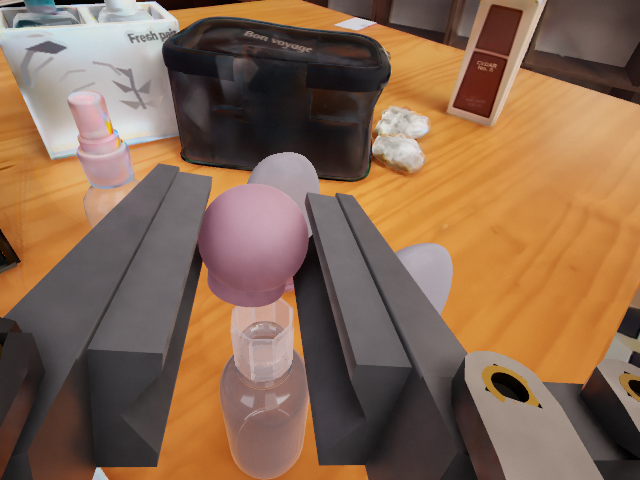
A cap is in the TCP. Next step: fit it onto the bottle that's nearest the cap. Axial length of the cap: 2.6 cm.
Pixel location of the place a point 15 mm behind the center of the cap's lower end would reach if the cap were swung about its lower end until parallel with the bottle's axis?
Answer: x=243, y=238

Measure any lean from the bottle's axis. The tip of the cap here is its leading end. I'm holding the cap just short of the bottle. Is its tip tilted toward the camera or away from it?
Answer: Toward the camera.

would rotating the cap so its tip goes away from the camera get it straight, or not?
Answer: yes

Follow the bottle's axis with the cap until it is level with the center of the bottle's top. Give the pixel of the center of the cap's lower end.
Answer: x=249, y=321

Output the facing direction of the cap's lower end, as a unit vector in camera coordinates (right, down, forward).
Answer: [-0.23, 0.85, 0.48]

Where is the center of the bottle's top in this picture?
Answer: x=262, y=316

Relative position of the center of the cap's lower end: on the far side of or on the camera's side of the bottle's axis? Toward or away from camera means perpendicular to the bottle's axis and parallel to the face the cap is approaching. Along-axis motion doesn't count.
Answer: Camera's side

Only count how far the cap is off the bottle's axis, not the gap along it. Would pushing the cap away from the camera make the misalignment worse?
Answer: No

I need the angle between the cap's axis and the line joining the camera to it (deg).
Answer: 53

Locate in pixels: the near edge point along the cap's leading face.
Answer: x=249, y=308

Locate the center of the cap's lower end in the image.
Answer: x=246, y=282

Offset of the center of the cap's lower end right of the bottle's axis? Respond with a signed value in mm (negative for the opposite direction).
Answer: -3.6
